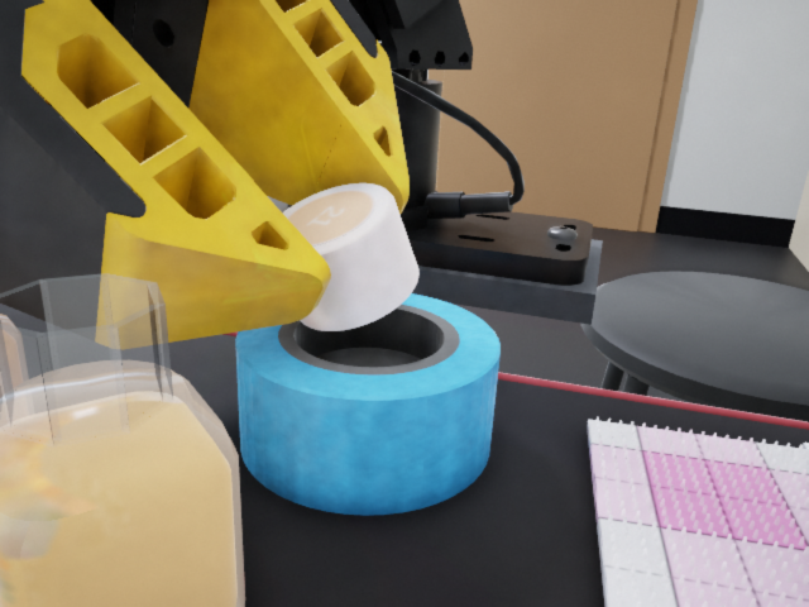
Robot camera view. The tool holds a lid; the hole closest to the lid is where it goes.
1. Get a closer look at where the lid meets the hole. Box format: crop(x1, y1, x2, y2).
crop(210, 150, 520, 460)
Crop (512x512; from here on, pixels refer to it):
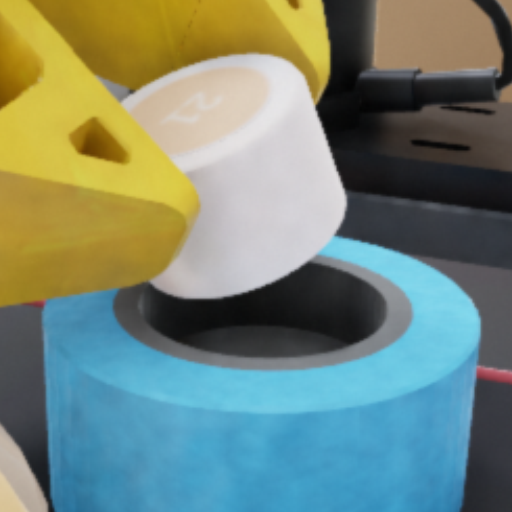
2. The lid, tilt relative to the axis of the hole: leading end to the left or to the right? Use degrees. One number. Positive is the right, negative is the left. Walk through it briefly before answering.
Leading end at (243, 229)
10 mm back along its center line: (217, 168)
If it were straight, that would be at (245, 157)
The difference has a component of 26.9 px to the left
At about 7.84 px/mm, that's 26.9 / 7.84 = 3.4 mm
Its tail end leans asin(3.4 / 10) = 20° that way, so its leading end points to the right
Final answer: 20
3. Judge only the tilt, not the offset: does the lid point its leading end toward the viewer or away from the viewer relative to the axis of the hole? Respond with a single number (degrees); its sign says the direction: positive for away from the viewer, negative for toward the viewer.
15
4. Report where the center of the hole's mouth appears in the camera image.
(264, 302)
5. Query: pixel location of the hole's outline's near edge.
(264, 358)
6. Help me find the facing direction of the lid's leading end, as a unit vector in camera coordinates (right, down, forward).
[0.29, 0.77, 0.57]
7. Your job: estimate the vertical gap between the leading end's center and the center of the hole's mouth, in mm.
10.6 mm
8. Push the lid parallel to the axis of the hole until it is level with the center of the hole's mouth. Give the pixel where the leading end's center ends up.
(242, 303)
